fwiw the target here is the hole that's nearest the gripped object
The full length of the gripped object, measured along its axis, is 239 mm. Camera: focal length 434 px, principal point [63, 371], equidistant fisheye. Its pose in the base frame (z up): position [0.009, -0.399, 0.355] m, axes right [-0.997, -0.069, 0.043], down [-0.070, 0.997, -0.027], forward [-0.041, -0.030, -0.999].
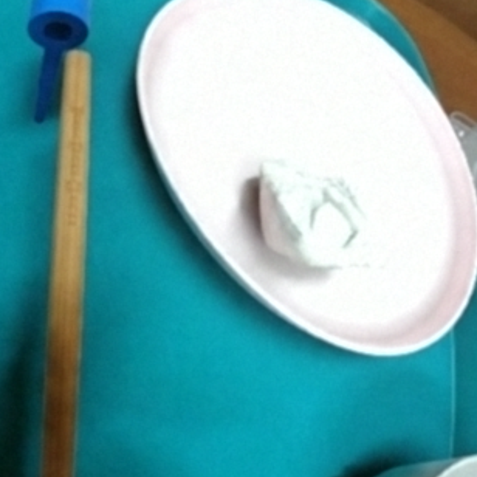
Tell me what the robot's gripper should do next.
Shift the gripped object 6 mm to the left and 3 mm toward the viewer. Then guide it straight in.

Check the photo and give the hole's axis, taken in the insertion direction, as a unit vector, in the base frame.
[0.00, -1.00, 0.00]

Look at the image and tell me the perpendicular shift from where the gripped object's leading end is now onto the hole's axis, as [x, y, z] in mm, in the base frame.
[6.4, 0.0, 2.6]

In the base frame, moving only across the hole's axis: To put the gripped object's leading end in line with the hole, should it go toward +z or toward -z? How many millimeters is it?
+z, 3 mm

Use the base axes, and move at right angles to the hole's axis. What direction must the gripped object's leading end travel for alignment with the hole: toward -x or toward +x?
+x
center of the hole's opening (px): [57, 31]
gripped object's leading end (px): [77, 57]
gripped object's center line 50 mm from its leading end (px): [70, 205]
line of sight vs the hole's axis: 44°
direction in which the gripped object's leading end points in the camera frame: [0.05, -1.00, 0.06]
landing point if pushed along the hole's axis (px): [79, 39]
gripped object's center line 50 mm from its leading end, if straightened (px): [66, 208]
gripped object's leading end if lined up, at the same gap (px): [55, 49]
